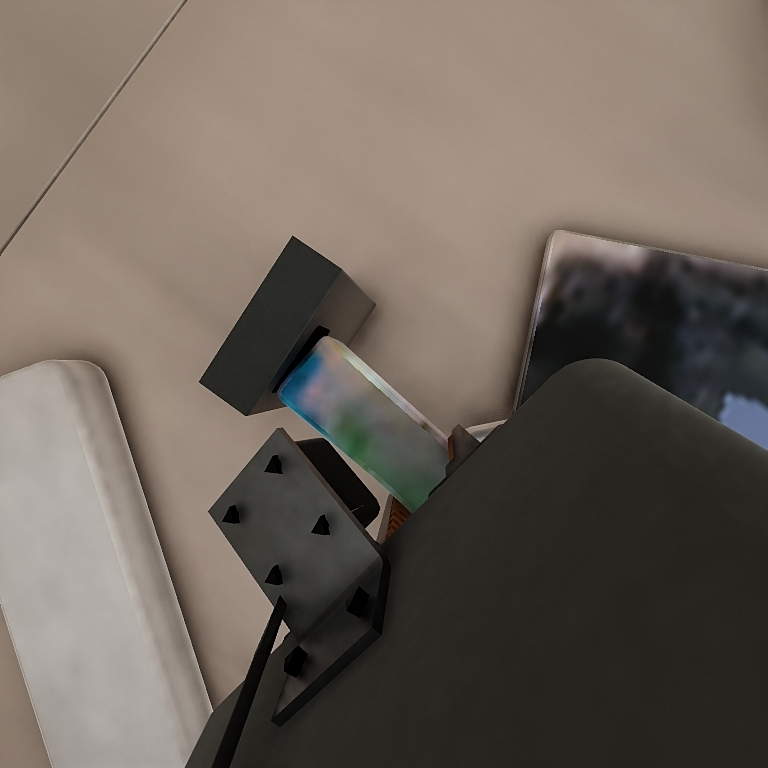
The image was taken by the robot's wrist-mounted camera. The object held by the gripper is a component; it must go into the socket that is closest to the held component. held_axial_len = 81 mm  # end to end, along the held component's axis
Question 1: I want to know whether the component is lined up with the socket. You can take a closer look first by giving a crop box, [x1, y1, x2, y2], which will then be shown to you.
[230, 260, 500, 530]
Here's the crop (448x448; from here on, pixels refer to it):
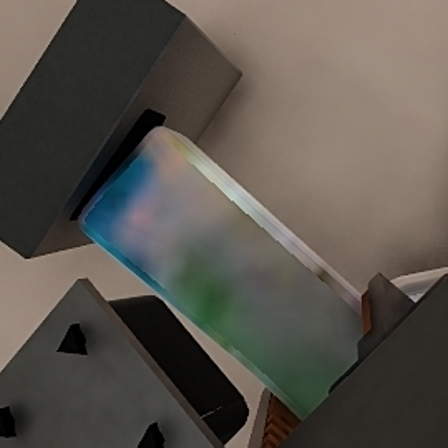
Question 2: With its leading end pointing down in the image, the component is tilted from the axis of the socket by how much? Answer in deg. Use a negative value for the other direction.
-6
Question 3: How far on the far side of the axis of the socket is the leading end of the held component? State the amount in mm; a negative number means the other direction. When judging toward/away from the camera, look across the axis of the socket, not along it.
-1.9
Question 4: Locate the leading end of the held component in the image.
(125, 171)
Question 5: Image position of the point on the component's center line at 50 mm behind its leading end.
(284, 309)
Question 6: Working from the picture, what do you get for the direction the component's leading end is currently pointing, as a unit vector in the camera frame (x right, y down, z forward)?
[-0.76, -0.65, 0.08]
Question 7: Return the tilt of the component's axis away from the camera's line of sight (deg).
77°
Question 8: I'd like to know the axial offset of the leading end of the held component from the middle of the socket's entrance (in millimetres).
2.3 mm
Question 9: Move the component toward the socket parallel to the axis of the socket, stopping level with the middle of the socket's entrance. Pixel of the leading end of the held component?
(118, 165)
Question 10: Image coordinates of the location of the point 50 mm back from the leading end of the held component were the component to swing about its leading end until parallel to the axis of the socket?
(298, 292)
